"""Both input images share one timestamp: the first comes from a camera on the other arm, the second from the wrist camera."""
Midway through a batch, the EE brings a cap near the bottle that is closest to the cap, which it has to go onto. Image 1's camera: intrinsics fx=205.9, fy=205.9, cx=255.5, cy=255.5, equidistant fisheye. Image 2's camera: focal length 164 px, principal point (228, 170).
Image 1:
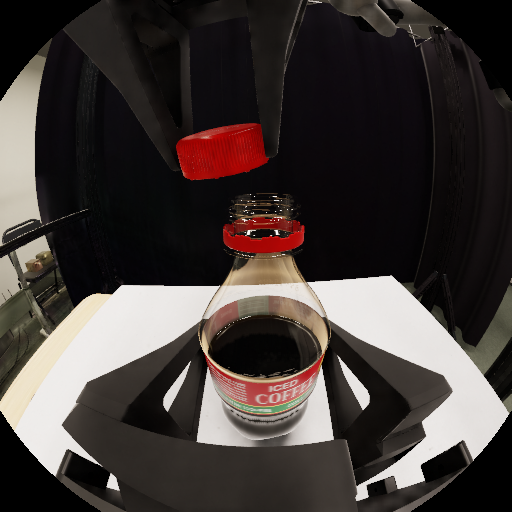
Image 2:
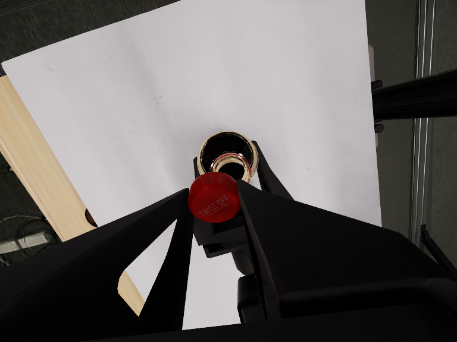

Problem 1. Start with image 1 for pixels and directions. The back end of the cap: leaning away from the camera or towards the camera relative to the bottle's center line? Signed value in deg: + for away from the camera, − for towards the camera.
-18
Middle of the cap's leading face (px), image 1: (225, 164)
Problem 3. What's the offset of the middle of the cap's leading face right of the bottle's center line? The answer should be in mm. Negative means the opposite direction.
-12.5
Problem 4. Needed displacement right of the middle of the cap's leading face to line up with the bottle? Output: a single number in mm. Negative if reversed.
12.5
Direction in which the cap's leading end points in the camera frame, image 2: [-0.05, -0.55, 0.83]
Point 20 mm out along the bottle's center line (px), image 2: (235, 188)
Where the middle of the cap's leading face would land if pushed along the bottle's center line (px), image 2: (215, 185)
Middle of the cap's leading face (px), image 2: (215, 191)
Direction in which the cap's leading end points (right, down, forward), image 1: [0.13, 0.74, 0.66]
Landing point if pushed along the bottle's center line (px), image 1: (227, 197)
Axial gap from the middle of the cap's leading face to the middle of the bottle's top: 11.8 mm
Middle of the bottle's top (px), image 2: (232, 178)
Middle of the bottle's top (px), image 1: (262, 196)
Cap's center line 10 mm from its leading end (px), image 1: (220, 137)
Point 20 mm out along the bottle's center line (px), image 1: (261, 140)
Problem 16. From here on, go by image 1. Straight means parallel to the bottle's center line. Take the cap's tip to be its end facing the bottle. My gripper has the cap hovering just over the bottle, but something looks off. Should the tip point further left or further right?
Further left.
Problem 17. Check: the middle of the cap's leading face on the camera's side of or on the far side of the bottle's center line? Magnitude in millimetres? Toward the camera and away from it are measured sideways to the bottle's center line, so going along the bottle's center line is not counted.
Camera's side, 0.6 mm
